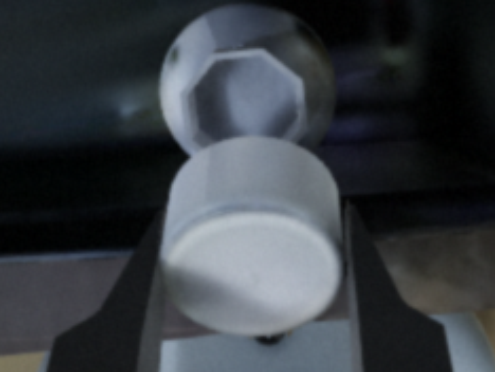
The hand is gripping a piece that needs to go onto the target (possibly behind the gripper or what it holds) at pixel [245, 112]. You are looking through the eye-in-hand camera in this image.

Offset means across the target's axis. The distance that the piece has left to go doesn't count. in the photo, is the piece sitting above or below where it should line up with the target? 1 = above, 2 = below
2

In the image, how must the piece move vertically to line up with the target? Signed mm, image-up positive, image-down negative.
+14.6 mm

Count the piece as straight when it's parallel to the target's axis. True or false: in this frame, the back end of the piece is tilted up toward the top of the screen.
False

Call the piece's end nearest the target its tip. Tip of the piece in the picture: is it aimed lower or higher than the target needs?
higher

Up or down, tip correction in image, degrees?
Down 28°

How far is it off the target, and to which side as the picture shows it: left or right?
2.3 mm to the right

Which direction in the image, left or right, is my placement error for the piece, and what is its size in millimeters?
Right, 2.3 mm
